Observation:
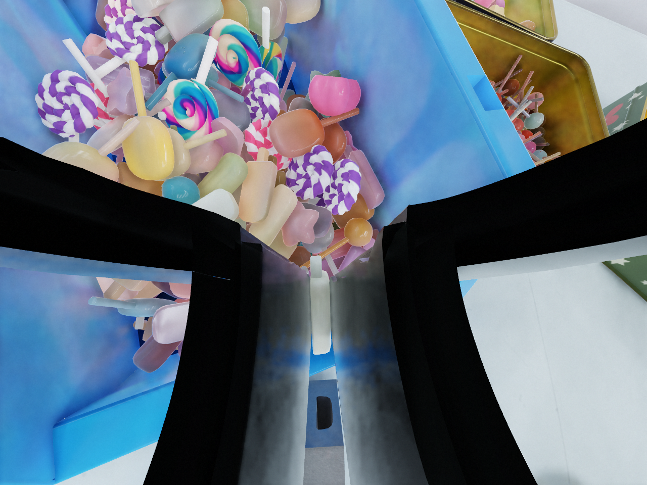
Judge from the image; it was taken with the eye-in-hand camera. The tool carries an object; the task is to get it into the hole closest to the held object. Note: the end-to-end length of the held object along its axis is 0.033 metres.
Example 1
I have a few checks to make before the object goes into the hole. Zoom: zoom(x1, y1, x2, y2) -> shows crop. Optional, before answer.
zoom(200, 105, 580, 485)
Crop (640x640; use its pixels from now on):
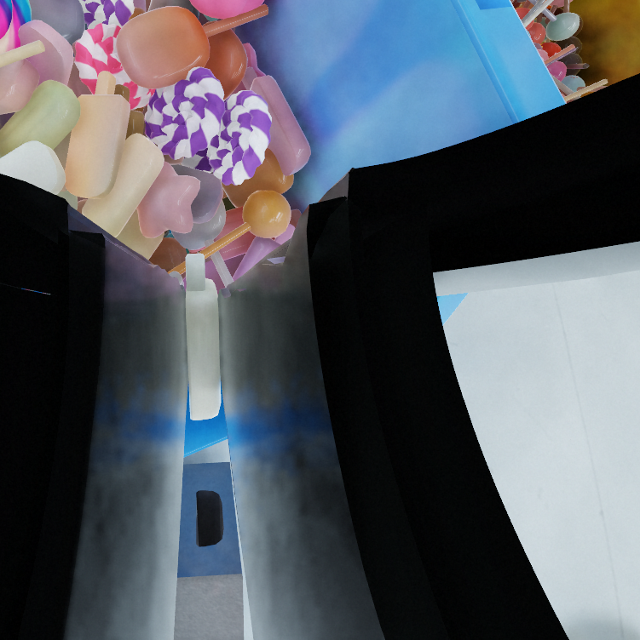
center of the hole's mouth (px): (209, 516)
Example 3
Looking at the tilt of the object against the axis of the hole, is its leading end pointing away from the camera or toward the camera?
away
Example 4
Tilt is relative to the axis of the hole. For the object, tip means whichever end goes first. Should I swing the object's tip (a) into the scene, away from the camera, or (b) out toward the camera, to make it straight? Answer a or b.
b
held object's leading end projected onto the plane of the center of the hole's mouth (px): (210, 555)
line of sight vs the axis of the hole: 42°
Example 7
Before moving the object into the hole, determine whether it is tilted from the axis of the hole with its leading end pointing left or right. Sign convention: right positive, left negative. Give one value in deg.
-1
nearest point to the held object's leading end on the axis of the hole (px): (204, 379)
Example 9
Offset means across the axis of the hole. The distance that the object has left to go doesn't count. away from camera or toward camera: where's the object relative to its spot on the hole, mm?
toward camera, 9.7 mm
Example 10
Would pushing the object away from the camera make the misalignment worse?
No
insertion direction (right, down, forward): [0.03, 0.98, 0.21]
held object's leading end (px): (204, 406)
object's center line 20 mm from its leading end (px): (201, 317)
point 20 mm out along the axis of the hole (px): (206, 446)
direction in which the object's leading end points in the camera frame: [0.02, 0.97, 0.24]
